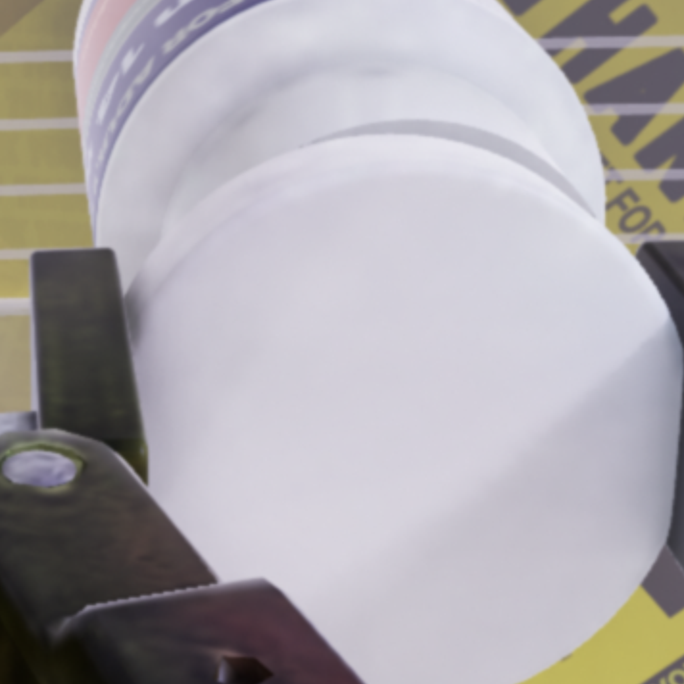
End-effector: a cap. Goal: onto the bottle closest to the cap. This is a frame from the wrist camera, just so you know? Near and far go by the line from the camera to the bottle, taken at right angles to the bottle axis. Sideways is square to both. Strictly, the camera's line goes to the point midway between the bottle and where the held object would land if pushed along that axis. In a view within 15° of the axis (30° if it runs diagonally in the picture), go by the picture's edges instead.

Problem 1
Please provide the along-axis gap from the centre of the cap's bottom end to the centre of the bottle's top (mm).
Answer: 16.1 mm
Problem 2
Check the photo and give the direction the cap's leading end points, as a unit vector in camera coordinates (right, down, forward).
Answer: [0.02, -0.27, 0.96]
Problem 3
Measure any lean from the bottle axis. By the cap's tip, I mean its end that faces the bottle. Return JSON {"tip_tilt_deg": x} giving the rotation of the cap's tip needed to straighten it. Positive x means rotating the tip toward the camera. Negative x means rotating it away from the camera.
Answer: {"tip_tilt_deg": 7.1}
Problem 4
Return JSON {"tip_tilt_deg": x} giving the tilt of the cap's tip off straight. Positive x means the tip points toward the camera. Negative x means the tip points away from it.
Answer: {"tip_tilt_deg": -7.1}
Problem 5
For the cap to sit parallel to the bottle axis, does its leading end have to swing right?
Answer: Yes
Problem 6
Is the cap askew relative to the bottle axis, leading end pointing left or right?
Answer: Left
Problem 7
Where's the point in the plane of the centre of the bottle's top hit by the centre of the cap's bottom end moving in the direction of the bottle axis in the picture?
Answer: [343, 324]
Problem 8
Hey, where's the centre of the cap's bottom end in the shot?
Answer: [374, 405]
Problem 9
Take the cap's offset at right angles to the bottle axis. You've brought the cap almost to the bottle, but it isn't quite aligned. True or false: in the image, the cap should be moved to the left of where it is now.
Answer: False
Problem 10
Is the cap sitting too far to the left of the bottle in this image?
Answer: Yes
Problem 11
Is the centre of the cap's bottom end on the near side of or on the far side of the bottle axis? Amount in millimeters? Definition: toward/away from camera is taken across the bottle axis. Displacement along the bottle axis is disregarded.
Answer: Near side, 2.6 mm
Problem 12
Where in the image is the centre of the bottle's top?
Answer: [396, 331]
